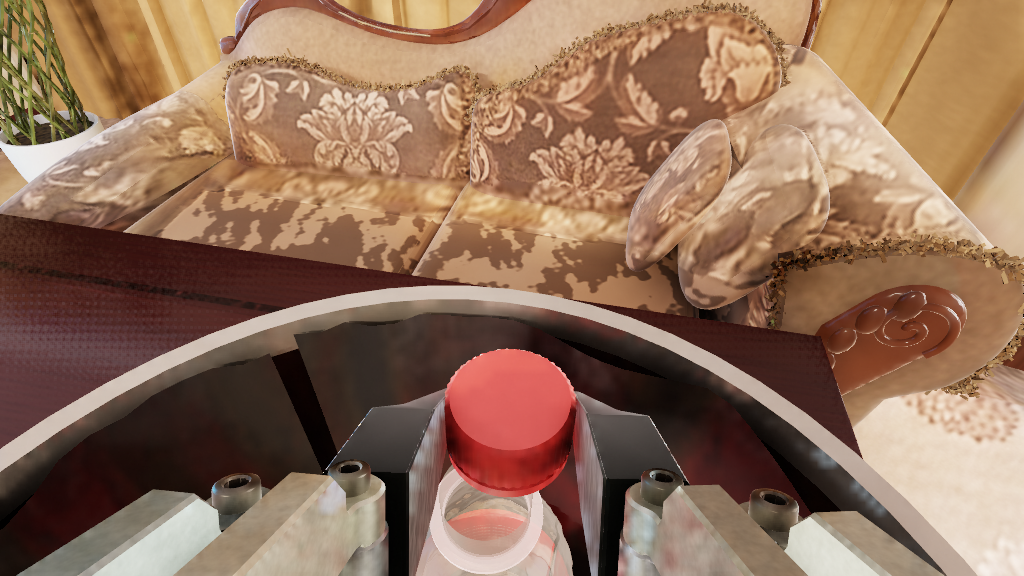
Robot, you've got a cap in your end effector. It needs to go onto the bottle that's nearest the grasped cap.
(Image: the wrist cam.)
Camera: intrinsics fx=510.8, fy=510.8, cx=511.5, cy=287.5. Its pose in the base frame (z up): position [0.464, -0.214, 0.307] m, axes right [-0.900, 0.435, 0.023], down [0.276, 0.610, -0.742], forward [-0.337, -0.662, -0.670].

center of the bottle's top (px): (486, 510)
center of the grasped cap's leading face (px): (508, 437)
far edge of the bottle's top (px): (487, 457)
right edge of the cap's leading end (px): (570, 437)
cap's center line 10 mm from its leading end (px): (509, 414)
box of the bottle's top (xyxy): [428, 457, 543, 571]
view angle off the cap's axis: 31.4°
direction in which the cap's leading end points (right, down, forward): [-0.03, 0.74, 0.67]
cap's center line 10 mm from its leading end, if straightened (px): (509, 414)
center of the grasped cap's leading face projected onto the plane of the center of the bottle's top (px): (506, 497)
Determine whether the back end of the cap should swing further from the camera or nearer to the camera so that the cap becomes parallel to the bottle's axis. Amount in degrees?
further, 0.3°
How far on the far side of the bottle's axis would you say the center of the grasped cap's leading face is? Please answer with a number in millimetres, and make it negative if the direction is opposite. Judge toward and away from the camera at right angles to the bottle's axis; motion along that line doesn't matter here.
3.7
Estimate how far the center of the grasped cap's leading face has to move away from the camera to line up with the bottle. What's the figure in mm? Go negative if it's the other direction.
-3.7
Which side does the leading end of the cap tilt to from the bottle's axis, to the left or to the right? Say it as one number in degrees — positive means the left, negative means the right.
0.3
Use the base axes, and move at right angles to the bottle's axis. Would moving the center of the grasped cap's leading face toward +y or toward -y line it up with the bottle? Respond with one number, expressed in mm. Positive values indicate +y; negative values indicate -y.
0.9
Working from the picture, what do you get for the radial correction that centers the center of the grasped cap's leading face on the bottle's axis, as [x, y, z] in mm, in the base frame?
[6.8, 0.9, 0.0]
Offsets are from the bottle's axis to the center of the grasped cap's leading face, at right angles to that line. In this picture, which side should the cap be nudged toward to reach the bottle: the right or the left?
It should be nudged toward the left.
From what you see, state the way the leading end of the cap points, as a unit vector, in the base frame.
[0.00, -0.01, -1.00]
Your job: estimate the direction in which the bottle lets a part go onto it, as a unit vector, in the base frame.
[0.00, 0.00, -1.00]
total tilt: 0.4°
